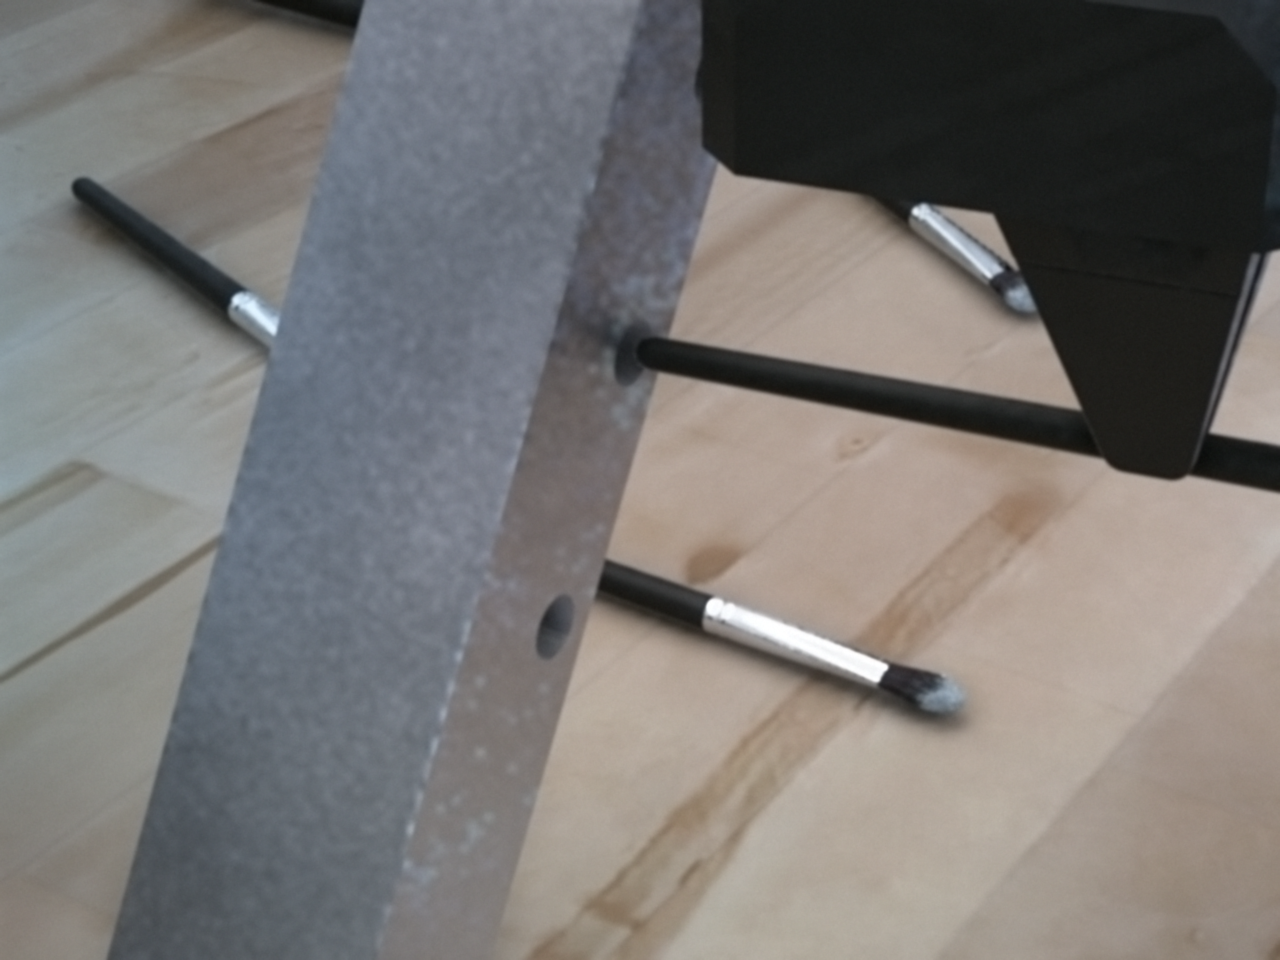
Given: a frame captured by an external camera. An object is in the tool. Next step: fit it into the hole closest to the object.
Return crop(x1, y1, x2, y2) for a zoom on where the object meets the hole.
crop(540, 170, 840, 470)
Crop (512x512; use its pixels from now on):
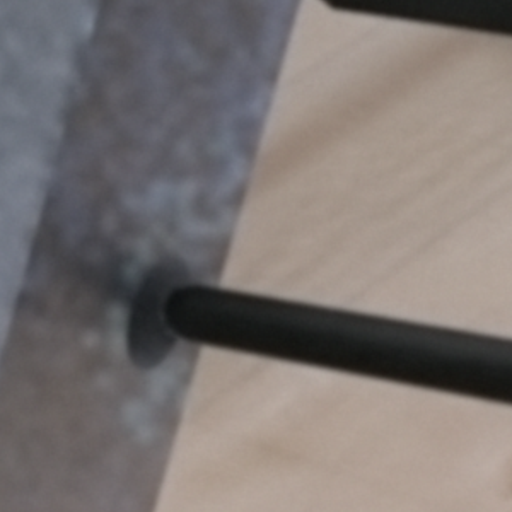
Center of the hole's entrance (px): [159, 312]
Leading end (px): [165, 308]
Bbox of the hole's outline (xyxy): [127, 254, 190, 371]
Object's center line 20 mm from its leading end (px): [393, 349]
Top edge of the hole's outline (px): [178, 254]
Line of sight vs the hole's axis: 63.1°
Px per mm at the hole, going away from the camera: 5.5
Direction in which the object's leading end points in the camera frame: [-0.93, -0.18, 0.33]

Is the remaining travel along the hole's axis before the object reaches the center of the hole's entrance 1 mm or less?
Yes
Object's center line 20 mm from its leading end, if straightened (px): [375, 376]
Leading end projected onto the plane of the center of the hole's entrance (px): [159, 306]

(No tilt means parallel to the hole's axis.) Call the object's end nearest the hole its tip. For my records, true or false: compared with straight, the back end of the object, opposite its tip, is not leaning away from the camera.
False
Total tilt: 9.9°
